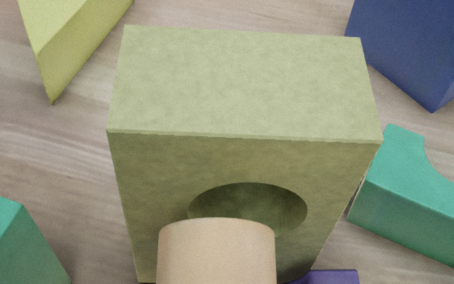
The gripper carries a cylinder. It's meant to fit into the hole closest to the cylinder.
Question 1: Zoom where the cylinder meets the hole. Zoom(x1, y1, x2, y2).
zoom(70, 4, 350, 284)
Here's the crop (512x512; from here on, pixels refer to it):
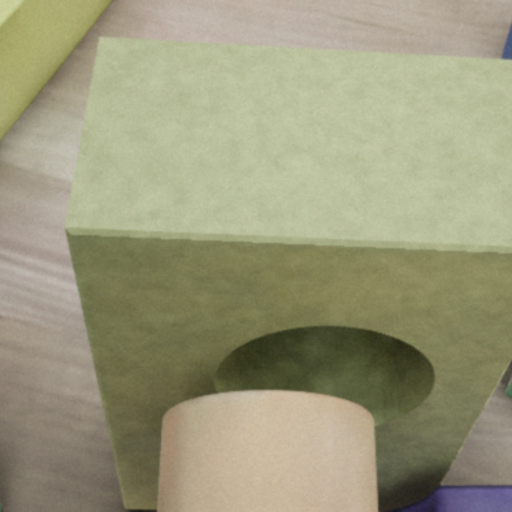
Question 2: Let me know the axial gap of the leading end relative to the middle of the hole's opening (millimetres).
7.0 mm
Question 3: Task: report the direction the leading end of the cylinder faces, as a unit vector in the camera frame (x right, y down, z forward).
[0.01, -0.91, 0.42]
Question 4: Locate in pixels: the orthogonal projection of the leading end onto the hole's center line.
(324, 419)
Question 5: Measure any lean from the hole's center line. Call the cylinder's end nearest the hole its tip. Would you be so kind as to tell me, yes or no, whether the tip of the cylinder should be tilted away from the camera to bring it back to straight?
Yes
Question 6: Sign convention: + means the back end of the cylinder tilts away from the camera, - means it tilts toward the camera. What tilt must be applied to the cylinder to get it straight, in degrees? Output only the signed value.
-11
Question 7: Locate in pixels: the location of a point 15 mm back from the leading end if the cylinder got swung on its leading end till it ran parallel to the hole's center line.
(266, 498)
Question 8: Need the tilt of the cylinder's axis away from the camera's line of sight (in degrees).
75 degrees
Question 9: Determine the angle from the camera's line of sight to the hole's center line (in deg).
63 degrees
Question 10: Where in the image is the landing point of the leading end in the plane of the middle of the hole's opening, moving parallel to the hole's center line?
(268, 384)
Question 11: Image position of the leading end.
(267, 418)
